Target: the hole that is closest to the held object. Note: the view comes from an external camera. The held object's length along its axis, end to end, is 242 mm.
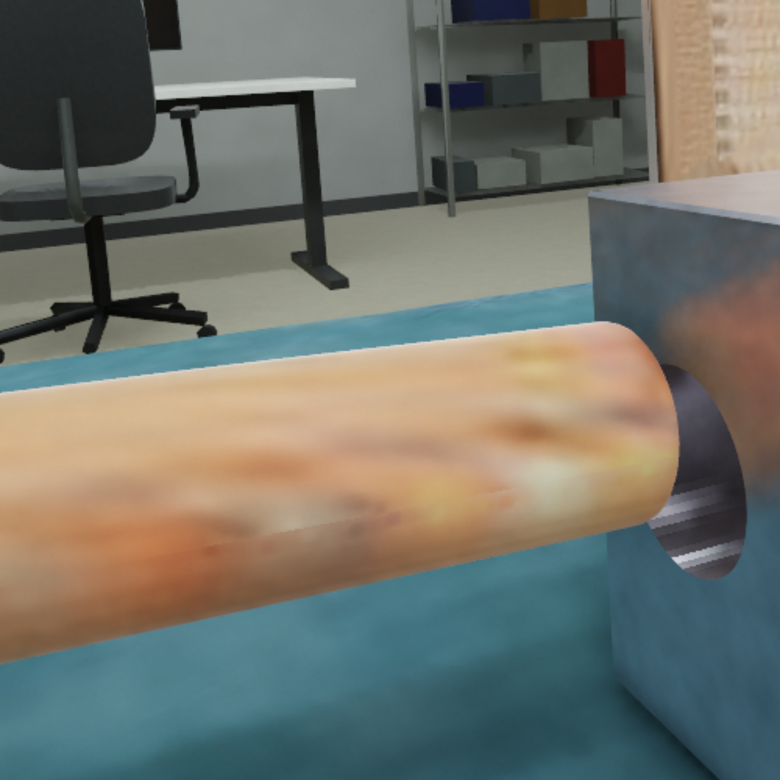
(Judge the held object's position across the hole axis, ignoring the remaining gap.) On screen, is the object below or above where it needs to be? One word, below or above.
above

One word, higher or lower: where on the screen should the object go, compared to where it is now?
lower

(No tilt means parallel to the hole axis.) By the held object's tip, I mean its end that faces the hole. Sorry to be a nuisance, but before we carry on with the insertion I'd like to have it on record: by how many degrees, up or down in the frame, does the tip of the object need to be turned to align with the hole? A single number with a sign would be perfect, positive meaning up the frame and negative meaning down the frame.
+2.0°

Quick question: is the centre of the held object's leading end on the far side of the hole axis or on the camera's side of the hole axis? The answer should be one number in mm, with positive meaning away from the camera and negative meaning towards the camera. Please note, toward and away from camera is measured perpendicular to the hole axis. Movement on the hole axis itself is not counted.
+0.5

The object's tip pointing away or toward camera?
away

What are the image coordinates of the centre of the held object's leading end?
[623, 421]

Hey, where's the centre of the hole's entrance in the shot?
[681, 471]

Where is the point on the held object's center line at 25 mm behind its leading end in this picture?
[445, 451]

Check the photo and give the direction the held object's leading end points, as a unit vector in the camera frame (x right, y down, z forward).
[0.89, -0.06, 0.46]

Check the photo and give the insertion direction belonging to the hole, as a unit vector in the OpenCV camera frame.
[0.91, -0.12, 0.39]

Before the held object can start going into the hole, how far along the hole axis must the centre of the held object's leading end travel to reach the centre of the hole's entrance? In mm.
6.1 mm

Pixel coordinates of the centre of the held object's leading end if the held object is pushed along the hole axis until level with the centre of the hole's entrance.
[664, 413]

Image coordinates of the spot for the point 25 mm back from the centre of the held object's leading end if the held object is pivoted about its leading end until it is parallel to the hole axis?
[441, 460]

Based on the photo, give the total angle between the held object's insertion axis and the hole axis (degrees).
5.3
